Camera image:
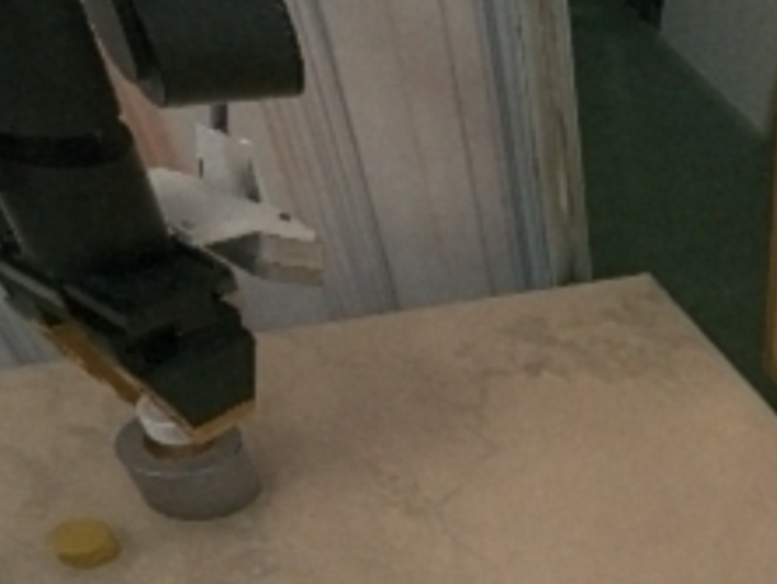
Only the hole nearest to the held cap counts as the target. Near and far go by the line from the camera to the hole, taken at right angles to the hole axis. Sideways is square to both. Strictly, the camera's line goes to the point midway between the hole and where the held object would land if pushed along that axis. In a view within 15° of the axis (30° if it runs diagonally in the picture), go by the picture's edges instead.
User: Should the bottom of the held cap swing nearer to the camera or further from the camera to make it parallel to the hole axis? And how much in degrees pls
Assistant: nearer, 4.3 deg
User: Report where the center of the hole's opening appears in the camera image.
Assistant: [179, 440]
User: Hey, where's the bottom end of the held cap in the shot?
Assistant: [179, 425]
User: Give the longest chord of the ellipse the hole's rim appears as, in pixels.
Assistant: 73 px
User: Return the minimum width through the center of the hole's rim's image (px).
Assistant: 38 px
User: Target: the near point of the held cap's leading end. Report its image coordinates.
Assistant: [189, 443]
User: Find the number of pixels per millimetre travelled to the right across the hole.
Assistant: 2.1
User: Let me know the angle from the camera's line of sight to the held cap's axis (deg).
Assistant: 51.9 deg
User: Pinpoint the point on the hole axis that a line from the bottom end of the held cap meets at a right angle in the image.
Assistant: [171, 426]
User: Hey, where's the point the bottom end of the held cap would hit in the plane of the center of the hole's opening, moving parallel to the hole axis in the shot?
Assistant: [186, 439]
